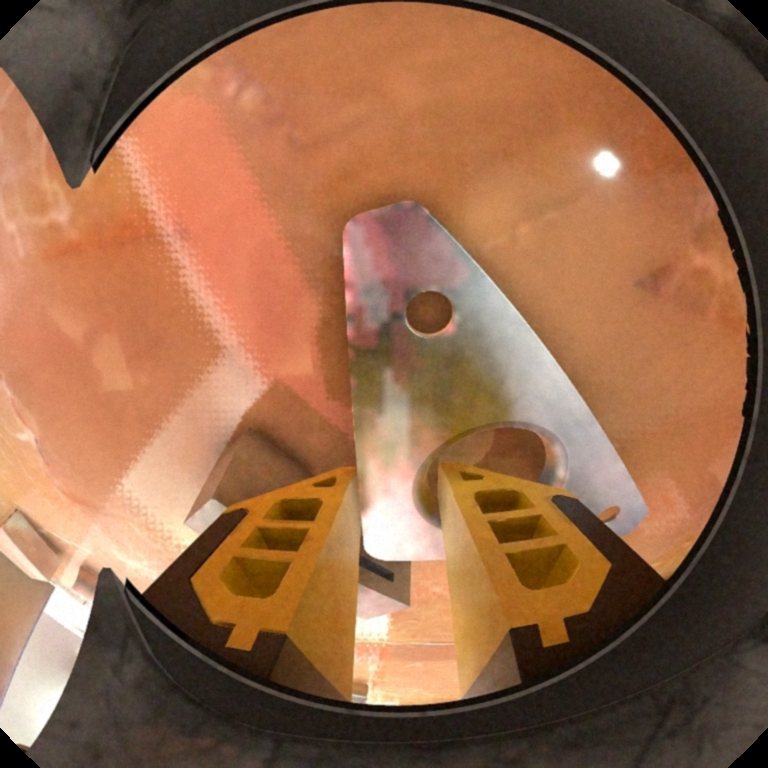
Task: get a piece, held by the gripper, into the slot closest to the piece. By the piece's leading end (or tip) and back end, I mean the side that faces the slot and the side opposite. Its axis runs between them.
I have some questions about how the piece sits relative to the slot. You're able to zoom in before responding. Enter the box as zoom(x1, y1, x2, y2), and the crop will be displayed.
zoom(230, 280, 670, 720)
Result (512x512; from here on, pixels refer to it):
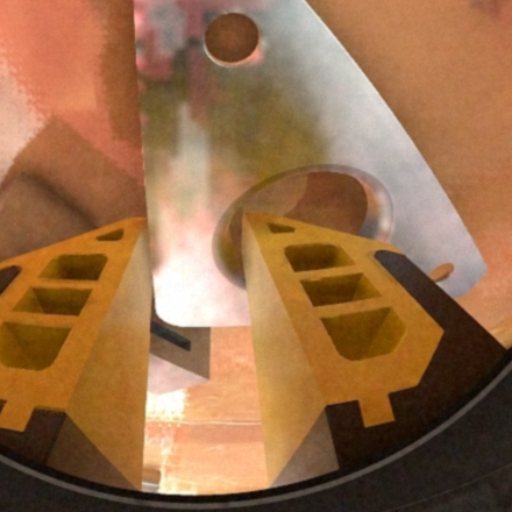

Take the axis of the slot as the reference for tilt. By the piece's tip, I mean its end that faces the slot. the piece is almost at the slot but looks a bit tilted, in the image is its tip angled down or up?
its tip is angled down.

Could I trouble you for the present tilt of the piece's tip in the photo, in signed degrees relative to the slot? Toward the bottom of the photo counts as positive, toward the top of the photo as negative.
+4°

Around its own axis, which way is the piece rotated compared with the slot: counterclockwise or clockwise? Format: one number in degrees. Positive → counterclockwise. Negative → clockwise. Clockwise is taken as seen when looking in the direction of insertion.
0

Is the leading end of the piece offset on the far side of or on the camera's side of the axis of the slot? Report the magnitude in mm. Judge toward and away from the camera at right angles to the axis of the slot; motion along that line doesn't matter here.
5.6 mm to the camera's side

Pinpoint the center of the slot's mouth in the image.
[151, 326]

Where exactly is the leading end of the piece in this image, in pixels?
[166, 319]

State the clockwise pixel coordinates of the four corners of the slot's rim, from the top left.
[108, 295], [190, 340], [190, 352], [106, 307]

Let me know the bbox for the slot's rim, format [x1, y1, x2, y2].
[106, 295, 190, 352]

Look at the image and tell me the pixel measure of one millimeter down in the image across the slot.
3.1

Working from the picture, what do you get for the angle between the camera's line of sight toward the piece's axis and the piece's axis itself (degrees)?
51

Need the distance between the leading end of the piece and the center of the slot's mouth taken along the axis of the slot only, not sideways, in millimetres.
11.1

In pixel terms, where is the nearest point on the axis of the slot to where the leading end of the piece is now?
[177, 315]
